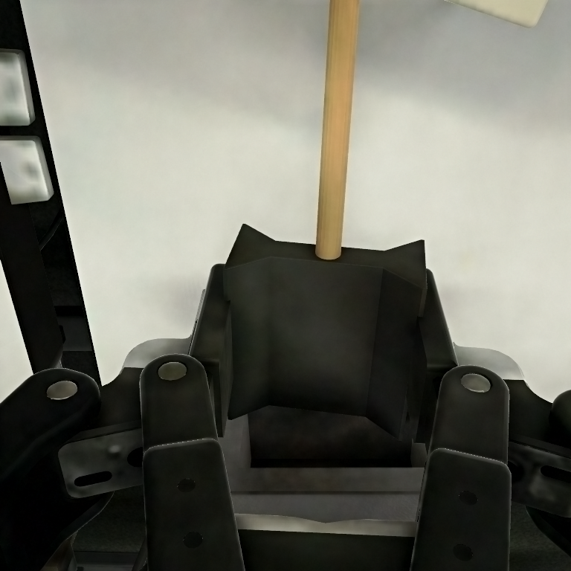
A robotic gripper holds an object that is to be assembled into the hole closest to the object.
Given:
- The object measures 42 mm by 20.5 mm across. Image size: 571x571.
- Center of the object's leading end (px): (318, 402)
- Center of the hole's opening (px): (332, 430)
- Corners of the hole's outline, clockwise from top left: (246, 398), (416, 397), (430, 467), (238, 467)
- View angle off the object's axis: 47.1°
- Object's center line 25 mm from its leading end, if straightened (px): (317, 321)
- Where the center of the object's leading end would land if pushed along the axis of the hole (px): (318, 430)

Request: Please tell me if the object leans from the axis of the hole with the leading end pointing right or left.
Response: Left

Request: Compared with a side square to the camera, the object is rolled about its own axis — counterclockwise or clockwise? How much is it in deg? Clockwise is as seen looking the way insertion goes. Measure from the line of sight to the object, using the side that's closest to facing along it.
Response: Clockwise, 3.4°

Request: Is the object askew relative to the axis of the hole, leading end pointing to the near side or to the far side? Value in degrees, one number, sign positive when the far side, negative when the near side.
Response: 1.2

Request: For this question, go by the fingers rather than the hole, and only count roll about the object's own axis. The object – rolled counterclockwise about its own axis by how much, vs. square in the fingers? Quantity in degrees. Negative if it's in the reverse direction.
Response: -6.0

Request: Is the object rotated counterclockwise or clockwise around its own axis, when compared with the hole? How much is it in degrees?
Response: Clockwise, 6.8°

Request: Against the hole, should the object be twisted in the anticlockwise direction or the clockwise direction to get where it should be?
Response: anticlockwise
